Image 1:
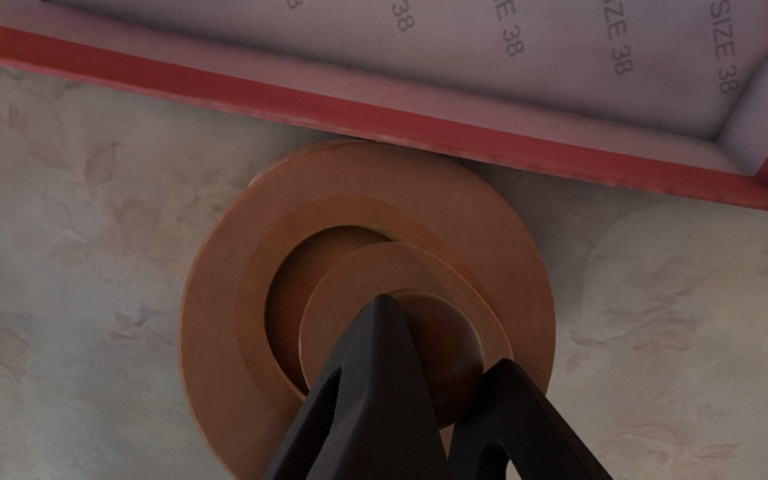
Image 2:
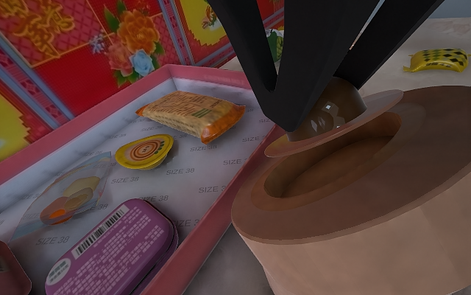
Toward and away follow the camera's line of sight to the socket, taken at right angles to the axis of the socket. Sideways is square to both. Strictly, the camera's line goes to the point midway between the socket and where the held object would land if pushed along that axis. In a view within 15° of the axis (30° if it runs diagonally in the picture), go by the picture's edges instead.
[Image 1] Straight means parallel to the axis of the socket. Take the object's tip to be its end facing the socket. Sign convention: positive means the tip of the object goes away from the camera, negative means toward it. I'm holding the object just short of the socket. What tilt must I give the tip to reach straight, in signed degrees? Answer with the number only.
7

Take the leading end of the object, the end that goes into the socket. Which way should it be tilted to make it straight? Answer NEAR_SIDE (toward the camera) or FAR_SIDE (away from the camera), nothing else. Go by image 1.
FAR_SIDE

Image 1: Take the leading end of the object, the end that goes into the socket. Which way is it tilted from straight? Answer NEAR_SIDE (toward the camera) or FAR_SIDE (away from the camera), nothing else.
NEAR_SIDE

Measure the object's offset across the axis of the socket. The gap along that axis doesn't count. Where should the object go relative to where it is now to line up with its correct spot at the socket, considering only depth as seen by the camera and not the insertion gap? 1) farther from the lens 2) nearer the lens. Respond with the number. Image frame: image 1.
2

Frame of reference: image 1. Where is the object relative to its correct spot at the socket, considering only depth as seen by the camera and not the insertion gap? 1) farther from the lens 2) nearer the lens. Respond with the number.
1

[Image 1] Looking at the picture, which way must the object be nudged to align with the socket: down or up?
Up

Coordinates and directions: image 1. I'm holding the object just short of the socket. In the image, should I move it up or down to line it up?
up
